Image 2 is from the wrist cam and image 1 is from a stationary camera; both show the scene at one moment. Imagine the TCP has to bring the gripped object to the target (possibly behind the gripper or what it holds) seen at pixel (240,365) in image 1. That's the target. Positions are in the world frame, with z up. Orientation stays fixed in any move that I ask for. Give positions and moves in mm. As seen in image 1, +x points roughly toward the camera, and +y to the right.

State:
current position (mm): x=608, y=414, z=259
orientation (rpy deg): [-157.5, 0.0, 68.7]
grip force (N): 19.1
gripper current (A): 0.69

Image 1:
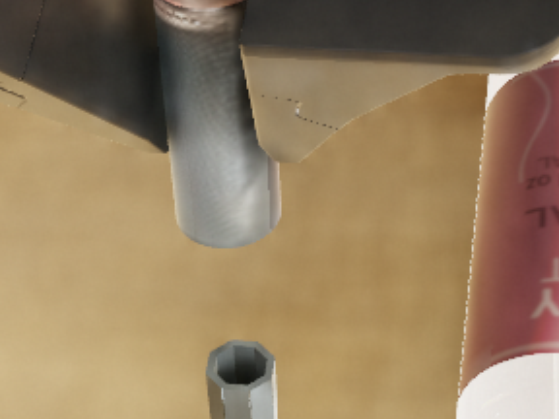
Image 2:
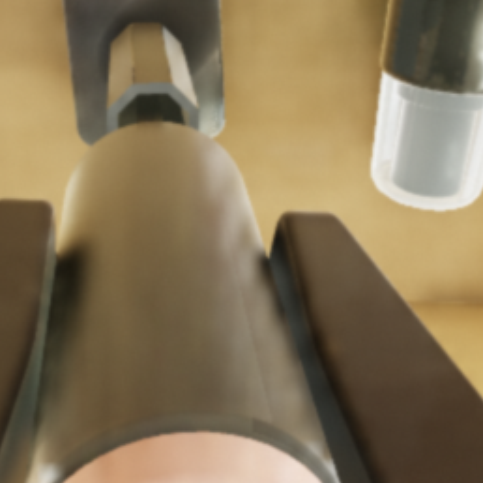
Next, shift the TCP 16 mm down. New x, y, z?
x=608, y=414, z=243
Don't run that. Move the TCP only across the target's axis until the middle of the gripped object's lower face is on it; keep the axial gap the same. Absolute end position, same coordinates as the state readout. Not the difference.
x=611, y=414, z=259
